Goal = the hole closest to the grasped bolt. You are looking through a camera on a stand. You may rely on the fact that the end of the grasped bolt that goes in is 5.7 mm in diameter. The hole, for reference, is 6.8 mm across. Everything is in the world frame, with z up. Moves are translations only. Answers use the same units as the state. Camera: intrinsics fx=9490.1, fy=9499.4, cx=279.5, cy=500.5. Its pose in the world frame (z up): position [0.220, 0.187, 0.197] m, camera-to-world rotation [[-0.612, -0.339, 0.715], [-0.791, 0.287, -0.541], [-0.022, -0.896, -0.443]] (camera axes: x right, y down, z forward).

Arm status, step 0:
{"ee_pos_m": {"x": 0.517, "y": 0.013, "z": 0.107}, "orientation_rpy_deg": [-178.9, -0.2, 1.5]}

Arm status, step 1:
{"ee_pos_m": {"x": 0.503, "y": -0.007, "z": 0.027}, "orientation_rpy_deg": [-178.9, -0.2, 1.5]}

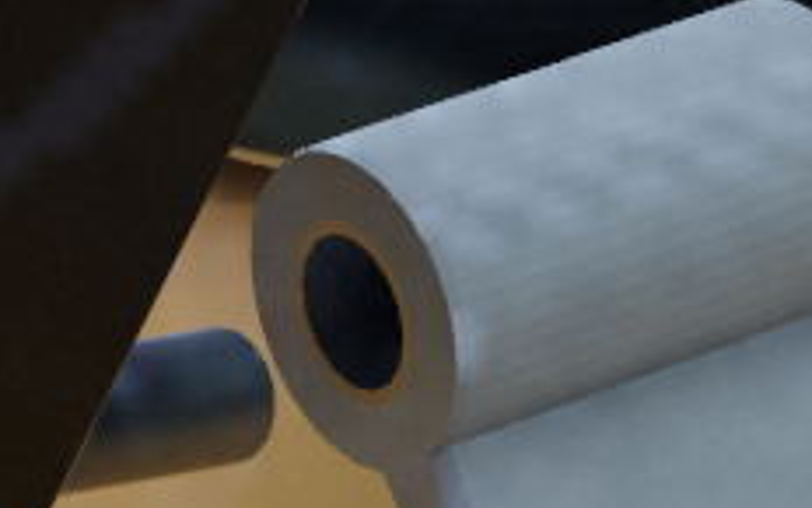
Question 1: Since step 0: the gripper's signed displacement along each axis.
{"x": -0.014, "y": -0.020, "z": -0.080}
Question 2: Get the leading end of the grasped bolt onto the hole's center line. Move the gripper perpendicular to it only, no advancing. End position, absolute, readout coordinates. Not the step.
{"x": 0.505, "y": -0.007, "z": 0.027}
